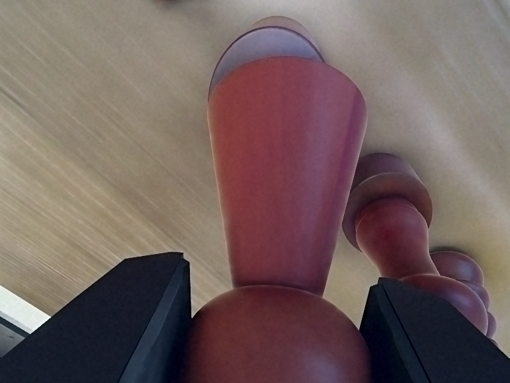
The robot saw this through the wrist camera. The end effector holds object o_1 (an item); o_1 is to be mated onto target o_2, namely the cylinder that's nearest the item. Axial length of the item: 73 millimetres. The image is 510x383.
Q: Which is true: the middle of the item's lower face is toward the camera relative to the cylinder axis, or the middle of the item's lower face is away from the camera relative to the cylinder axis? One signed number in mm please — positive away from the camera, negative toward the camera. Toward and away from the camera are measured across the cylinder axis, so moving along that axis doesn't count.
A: -0.4
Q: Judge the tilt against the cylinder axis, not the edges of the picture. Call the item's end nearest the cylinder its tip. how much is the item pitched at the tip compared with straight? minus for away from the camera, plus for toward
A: +26.1°
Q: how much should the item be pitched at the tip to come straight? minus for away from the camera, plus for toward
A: -26.1°
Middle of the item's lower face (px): (285, 124)
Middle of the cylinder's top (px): (269, 112)
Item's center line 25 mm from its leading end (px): (278, 211)
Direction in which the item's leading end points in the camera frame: [0.10, -0.83, 0.55]
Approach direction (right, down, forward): [0.09, -0.51, 0.86]
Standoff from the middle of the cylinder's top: 9.7 mm
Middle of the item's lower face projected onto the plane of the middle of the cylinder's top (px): (285, 112)
